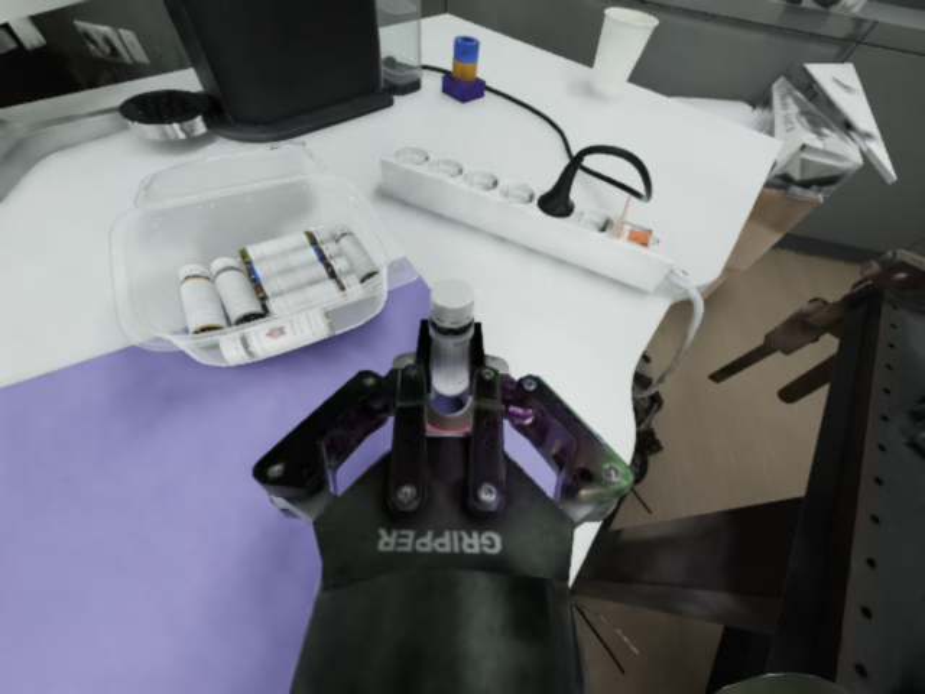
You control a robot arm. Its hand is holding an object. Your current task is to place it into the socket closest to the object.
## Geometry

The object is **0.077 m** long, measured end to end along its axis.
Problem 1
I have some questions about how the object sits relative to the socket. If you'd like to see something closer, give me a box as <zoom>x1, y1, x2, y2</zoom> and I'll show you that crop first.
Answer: <zoom>380, 290, 570, 480</zoom>
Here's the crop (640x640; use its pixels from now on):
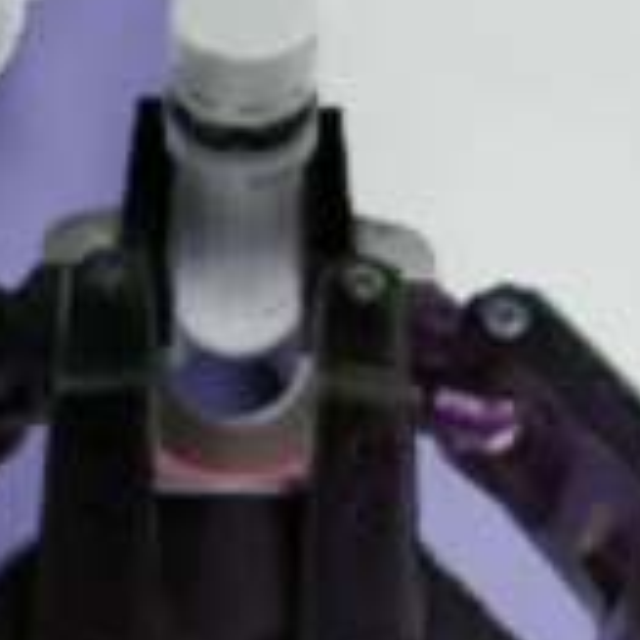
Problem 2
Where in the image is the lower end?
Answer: (236, 314)
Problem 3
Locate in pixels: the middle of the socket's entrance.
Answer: (237, 354)
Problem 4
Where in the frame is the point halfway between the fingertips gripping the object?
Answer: (240, 147)
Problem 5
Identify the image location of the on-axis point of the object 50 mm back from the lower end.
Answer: (240, 136)
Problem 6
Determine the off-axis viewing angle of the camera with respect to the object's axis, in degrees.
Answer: 34°
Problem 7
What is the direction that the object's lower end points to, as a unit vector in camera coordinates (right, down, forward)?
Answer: [-0.04, 0.64, 0.76]
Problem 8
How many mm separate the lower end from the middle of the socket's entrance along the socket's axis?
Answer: 19.0 mm
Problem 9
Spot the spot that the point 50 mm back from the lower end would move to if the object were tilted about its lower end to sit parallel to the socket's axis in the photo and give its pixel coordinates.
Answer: (259, 167)
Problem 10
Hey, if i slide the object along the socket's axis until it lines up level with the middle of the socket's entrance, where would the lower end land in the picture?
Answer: (229, 355)
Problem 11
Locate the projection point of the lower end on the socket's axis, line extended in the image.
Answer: (244, 312)
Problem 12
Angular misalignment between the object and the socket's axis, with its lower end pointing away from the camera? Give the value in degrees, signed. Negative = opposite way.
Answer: -6
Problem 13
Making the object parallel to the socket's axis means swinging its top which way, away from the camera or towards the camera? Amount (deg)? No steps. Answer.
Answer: Towards, 6°
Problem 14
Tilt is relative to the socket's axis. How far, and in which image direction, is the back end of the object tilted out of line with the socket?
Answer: 4° to the left
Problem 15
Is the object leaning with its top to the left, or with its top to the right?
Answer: Top to the left
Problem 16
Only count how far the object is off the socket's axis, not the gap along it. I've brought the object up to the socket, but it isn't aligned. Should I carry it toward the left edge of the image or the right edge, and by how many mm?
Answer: The right edge, 1.6 mm
